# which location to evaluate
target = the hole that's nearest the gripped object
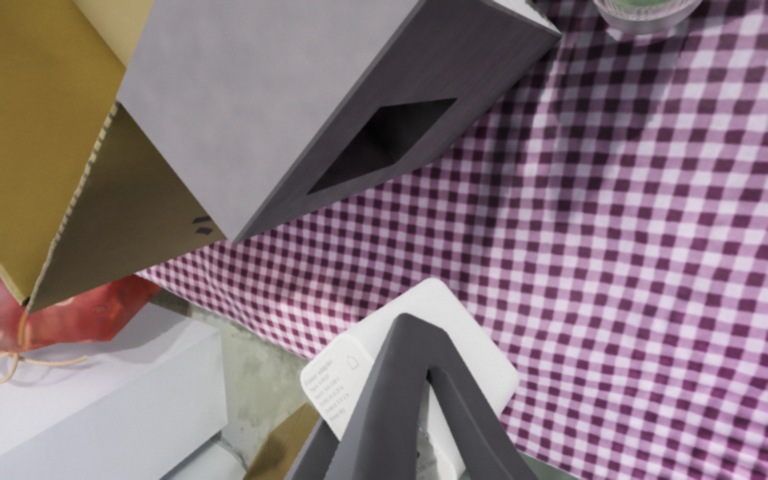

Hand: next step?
Swing the gripped object's rear end 7° away from the camera, pivoting on its leading end. Move the gripped object 33.2 mm right and 16.3 mm towards the camera. Then slide it straight in.
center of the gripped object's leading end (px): (370,319)
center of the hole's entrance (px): (389,141)
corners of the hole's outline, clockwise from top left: (380,106), (459,97), (395,163), (305,195)
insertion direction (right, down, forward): [-0.63, -0.77, 0.08]
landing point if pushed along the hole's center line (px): (300,232)
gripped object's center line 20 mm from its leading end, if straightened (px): (417,377)
